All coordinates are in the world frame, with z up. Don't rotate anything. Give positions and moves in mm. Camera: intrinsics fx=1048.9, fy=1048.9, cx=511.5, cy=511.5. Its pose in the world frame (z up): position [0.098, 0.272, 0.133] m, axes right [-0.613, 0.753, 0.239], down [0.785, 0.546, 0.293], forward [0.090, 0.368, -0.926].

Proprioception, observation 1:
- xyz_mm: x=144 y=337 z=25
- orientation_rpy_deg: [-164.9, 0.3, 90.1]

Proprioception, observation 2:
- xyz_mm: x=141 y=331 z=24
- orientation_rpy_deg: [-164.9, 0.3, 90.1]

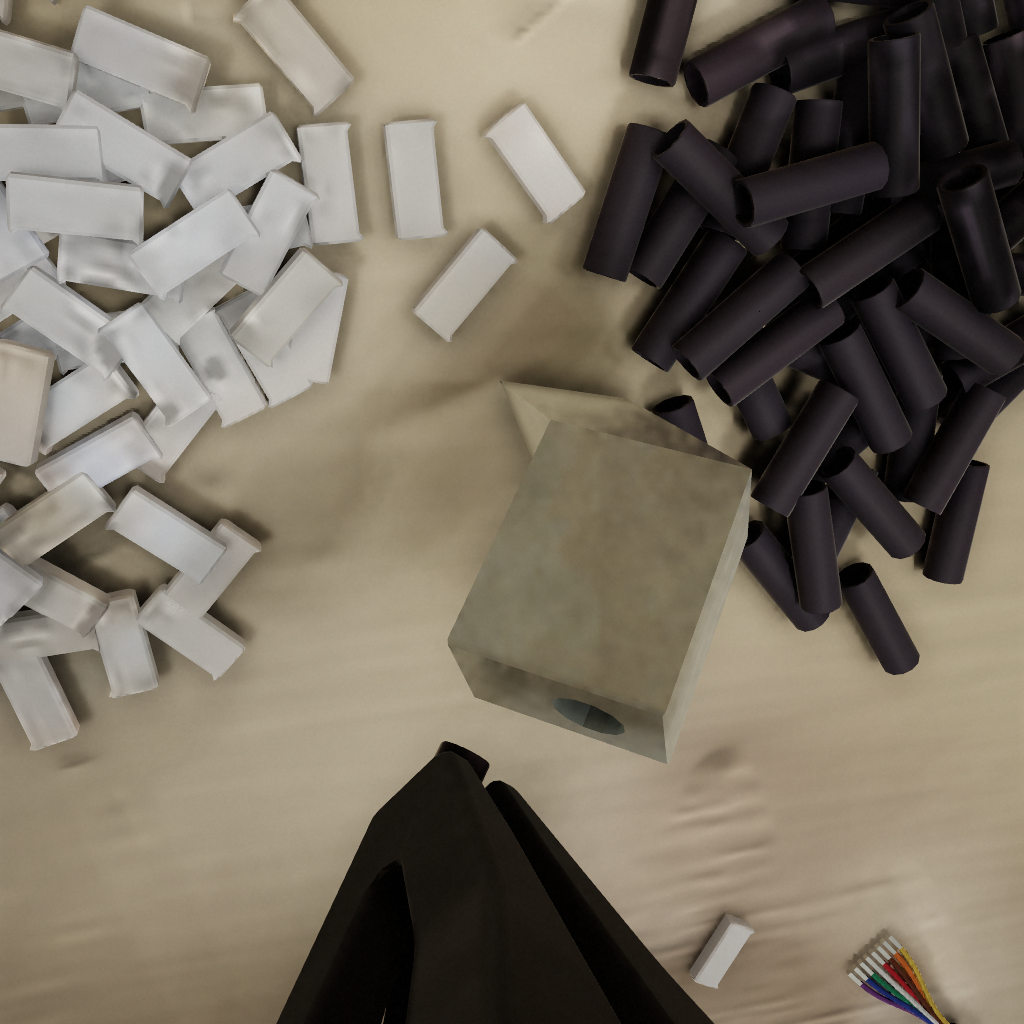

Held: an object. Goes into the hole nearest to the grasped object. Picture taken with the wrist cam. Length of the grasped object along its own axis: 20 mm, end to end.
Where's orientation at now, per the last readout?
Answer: [-164.9, 0.3, 90.1]
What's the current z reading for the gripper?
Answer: 24 mm
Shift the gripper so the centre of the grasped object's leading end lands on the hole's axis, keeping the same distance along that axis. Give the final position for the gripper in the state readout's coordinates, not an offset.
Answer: x=131 y=333 z=40
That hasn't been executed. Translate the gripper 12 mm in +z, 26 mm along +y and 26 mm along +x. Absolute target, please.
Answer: x=167 y=357 z=36
